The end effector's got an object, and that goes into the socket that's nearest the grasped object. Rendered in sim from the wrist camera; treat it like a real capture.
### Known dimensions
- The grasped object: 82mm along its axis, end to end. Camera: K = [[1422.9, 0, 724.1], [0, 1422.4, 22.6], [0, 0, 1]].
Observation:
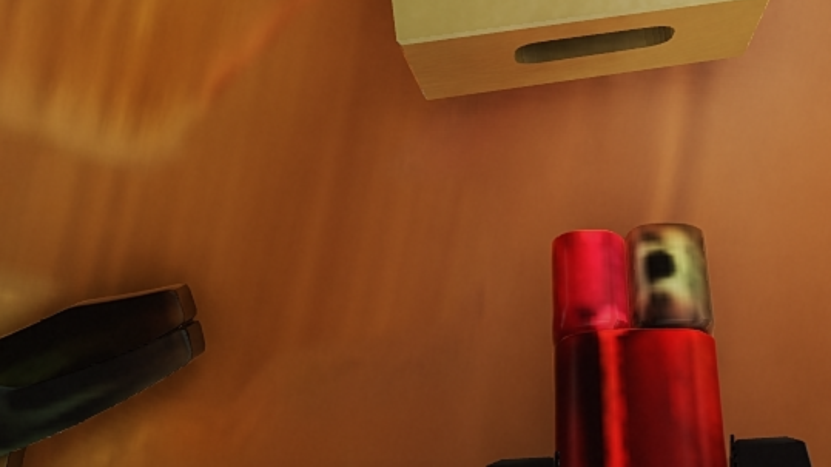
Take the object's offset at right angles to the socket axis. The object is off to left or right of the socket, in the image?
Right
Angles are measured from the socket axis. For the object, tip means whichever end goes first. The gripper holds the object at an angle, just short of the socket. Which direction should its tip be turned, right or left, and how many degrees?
Left, 5 degrees
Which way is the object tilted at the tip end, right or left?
Right
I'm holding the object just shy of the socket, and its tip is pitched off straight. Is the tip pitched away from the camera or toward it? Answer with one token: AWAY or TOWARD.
AWAY
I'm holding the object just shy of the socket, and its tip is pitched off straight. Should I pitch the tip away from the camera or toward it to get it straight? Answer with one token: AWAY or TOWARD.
TOWARD
